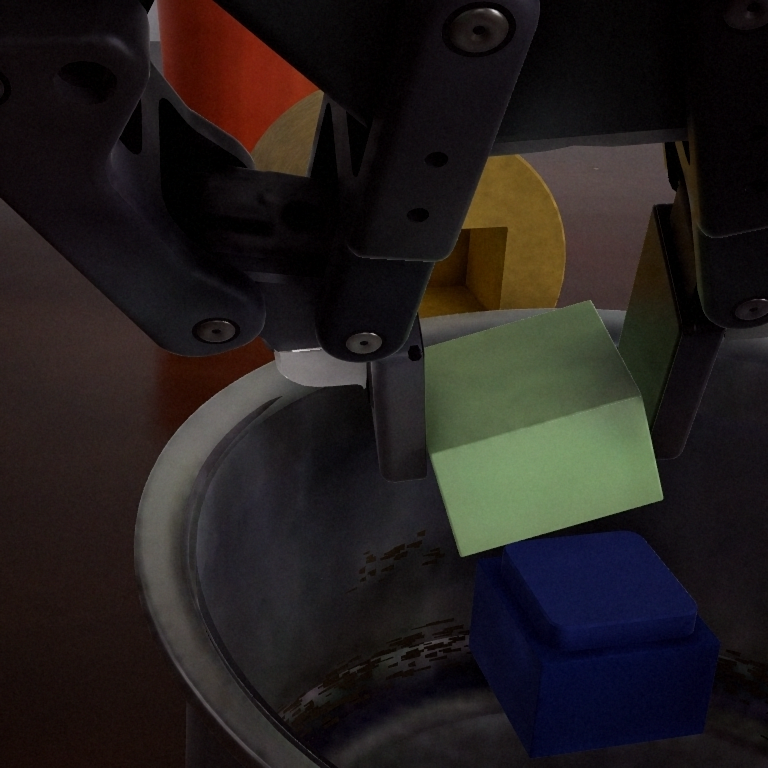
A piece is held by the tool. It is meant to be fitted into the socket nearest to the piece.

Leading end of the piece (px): (509,375)
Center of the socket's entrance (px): (423,280)
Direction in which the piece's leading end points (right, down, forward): [-0.11, -0.48, 0.87]
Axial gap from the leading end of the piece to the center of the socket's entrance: 47 mm
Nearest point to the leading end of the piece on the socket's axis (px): (513,388)
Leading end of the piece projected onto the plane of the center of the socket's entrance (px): (420,268)

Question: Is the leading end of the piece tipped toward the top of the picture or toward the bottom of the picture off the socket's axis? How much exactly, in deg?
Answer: 1 degree up

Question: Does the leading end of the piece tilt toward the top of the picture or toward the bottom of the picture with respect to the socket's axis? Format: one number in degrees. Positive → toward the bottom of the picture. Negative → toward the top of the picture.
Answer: -1

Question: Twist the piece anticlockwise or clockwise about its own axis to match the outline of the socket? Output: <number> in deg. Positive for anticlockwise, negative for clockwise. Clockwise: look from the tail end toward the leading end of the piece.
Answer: -19

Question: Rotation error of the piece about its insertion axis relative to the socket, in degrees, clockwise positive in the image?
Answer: -19

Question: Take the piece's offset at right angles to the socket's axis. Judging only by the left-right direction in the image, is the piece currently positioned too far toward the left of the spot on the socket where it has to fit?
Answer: Yes

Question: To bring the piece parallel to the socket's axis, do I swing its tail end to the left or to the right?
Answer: Right

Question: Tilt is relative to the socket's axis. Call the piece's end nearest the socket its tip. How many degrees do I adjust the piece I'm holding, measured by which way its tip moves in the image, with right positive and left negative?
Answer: -11°

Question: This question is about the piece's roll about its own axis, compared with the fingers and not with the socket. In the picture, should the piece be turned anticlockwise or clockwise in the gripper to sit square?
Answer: clockwise

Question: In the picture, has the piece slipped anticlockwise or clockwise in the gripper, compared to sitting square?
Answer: anticlockwise

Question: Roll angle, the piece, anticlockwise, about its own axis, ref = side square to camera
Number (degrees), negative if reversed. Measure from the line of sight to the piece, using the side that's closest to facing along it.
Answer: -5

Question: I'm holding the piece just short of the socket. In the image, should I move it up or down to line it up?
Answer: down

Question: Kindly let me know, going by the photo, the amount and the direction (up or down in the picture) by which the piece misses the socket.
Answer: Up, 3 mm
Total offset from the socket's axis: 3 mm
